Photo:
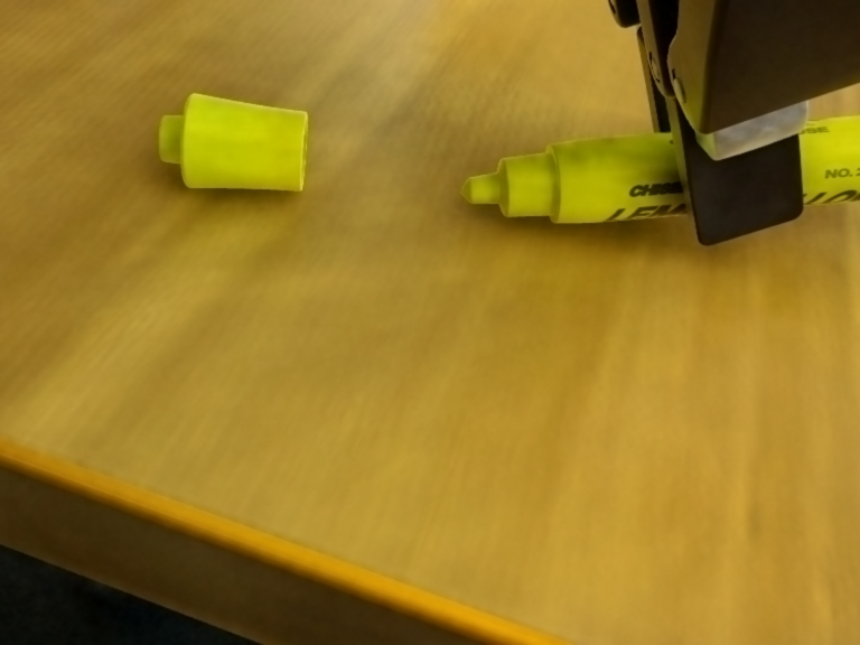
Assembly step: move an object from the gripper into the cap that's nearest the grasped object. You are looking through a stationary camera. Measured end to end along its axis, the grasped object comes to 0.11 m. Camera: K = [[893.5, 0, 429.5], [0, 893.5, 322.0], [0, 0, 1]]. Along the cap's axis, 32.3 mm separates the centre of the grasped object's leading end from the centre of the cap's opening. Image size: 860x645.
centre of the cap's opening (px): (304, 151)
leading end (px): (459, 191)
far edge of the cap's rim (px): (305, 152)
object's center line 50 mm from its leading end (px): (696, 172)
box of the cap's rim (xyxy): [301, 119, 306, 184]
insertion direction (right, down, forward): [-0.99, -0.08, -0.10]
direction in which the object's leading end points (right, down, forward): [-0.99, 0.09, -0.06]
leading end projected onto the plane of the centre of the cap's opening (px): (301, 176)
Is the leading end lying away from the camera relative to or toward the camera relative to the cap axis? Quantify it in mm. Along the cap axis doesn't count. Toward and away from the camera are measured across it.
Can't tell exactly from this view: somewhere between 5 mm toward and 13 mm away. A closer look or another angle would help.
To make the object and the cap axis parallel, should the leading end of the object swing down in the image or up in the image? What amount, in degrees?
up, 10 degrees
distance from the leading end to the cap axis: 5 mm
